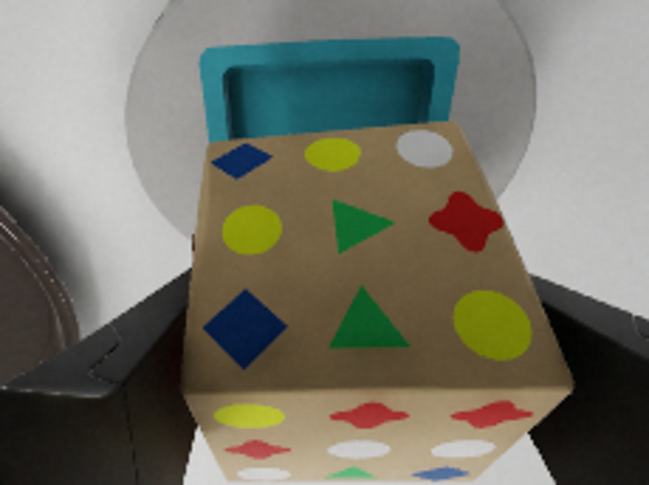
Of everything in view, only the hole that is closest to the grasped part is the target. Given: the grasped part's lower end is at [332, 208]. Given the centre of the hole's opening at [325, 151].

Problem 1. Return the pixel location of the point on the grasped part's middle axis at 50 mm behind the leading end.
[355, 411]
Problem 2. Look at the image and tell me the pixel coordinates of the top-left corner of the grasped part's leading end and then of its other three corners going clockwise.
[206, 138], [458, 116], [427, 260], [244, 271]
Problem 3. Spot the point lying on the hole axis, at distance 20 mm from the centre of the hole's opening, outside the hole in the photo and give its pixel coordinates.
[331, 193]
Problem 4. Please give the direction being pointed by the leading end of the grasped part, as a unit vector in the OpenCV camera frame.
[0.01, -0.71, 0.70]
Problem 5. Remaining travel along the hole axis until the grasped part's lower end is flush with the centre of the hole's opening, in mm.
25 mm
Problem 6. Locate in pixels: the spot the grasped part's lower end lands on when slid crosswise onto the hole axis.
[333, 205]
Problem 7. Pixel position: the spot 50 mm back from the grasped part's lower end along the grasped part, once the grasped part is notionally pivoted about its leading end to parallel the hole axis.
[356, 393]
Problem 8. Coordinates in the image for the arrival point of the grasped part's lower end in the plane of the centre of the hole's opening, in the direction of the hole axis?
[324, 153]
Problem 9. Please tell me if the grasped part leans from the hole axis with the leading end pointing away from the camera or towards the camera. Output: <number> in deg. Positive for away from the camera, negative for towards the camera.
-8
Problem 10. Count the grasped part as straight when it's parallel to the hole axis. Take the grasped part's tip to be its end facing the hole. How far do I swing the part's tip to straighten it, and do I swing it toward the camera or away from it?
8°, away from the camera
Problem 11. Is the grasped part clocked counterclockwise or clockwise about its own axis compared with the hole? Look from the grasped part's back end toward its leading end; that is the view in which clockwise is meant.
Counterclockwise
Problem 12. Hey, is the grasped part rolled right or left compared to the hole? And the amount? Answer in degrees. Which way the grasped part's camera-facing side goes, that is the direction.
Left, 3°
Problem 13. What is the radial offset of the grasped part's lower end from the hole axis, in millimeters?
1 mm
